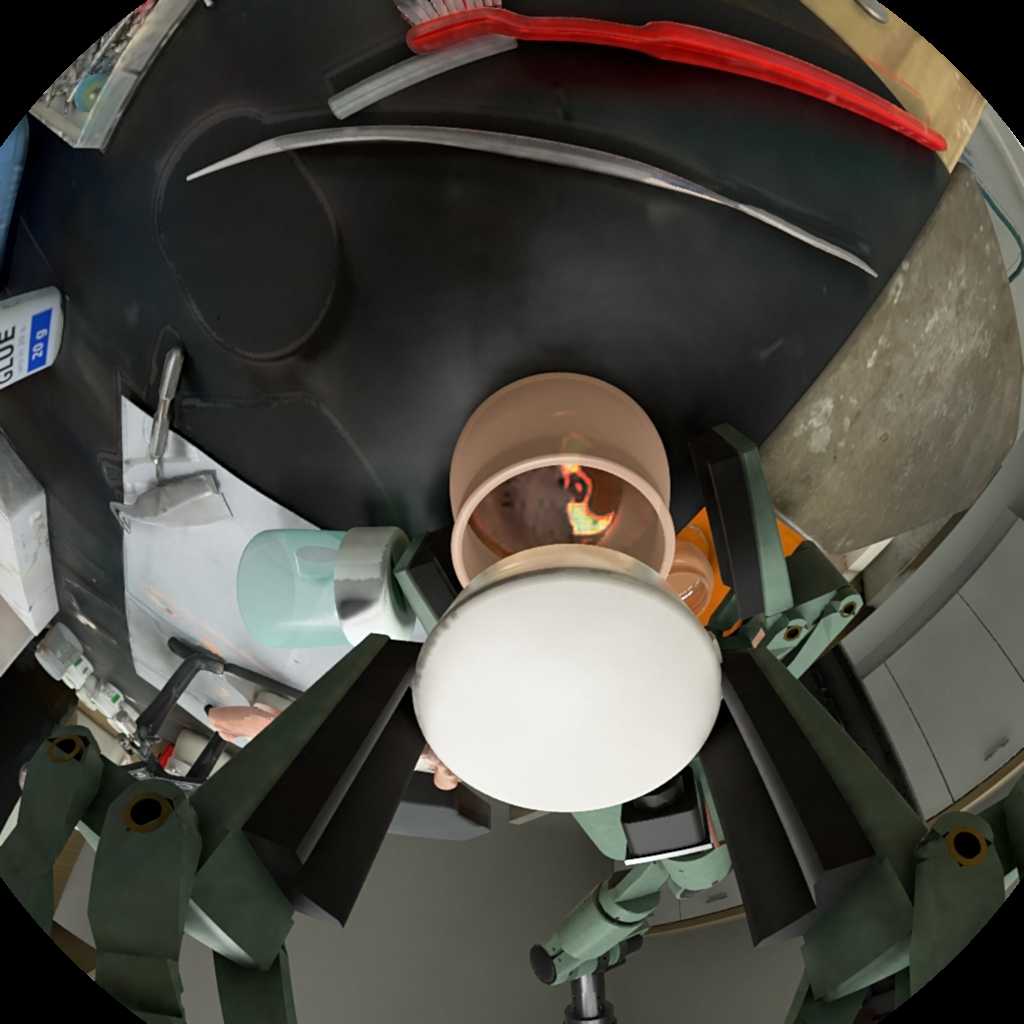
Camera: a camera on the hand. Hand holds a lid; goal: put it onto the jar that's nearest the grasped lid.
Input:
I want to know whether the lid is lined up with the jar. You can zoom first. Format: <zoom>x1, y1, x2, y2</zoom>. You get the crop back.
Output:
<zoom>360, 380, 870, 890</zoom>
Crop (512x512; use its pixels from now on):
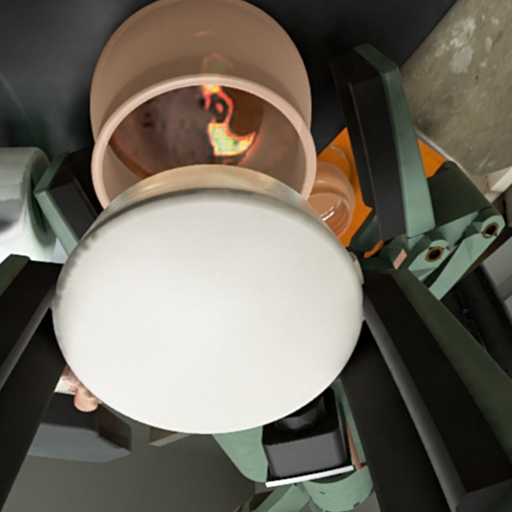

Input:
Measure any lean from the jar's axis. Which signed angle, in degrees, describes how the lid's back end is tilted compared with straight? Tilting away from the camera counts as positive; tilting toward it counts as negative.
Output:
-18°

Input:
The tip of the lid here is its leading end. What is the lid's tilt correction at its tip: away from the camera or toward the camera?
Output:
The tip needs 18° toward the camera.

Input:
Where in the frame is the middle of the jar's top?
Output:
[204, 180]

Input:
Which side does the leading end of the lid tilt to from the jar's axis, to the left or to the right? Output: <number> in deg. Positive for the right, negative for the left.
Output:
1

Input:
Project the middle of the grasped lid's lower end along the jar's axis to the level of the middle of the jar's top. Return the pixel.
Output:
[206, 238]

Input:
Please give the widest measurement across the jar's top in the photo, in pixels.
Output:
225 px

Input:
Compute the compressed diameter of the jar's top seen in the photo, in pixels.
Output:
181 px

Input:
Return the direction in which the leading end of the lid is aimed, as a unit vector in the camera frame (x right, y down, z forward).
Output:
[0.11, -0.22, 0.97]

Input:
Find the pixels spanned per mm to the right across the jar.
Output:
4.6

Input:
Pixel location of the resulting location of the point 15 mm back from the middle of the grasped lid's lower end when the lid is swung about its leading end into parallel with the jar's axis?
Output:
[209, 347]

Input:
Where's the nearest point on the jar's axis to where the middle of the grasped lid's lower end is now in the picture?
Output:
[207, 230]

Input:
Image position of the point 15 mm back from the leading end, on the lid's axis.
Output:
[207, 331]

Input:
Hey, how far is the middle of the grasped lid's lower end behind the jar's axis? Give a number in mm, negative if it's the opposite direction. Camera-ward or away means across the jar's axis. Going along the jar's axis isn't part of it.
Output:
17.4

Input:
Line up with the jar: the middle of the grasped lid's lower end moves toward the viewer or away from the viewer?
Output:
Toward

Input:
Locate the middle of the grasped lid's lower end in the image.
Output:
[208, 288]

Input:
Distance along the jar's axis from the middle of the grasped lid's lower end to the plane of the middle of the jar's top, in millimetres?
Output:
15.6 mm
